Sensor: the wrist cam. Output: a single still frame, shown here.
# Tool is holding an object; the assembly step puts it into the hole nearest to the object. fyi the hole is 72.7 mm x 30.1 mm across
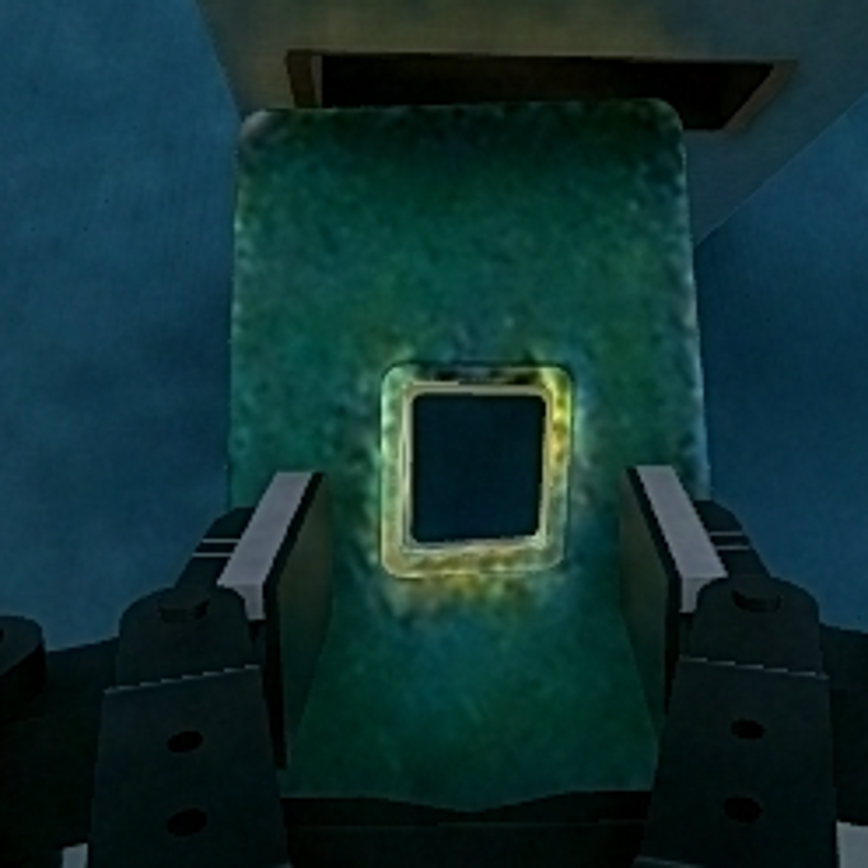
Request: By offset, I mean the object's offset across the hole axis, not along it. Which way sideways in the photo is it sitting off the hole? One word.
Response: left
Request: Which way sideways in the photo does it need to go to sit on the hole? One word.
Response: right
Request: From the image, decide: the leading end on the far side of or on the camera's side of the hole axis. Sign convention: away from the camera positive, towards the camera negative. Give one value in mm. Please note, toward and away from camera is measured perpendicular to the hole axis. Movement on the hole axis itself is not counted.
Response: 1.4
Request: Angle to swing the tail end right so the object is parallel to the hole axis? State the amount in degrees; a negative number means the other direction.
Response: 0
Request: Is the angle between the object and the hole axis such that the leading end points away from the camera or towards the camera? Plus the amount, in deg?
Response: Towards, 3 deg
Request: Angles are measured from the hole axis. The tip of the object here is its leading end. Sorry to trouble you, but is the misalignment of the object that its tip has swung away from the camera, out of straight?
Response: No
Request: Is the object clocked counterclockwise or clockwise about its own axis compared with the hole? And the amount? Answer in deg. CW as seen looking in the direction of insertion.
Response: Counterclockwise, 5 deg
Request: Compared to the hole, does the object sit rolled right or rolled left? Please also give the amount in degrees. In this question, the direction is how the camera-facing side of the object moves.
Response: Left, 5 deg
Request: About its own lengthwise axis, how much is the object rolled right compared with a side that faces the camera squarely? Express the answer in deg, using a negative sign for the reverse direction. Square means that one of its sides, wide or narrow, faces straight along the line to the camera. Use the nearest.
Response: -1
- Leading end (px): (463, 125)
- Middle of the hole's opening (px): (536, 96)
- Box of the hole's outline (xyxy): [308, 54, 778, 131]
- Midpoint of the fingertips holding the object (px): (476, 548)
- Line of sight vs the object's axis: 73 deg
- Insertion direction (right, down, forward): [-0.03, -0.98, 0.21]
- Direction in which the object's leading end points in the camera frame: [-0.03, -0.99, 0.16]
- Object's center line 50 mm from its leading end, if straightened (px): (469, 426)
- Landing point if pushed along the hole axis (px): (463, 101)
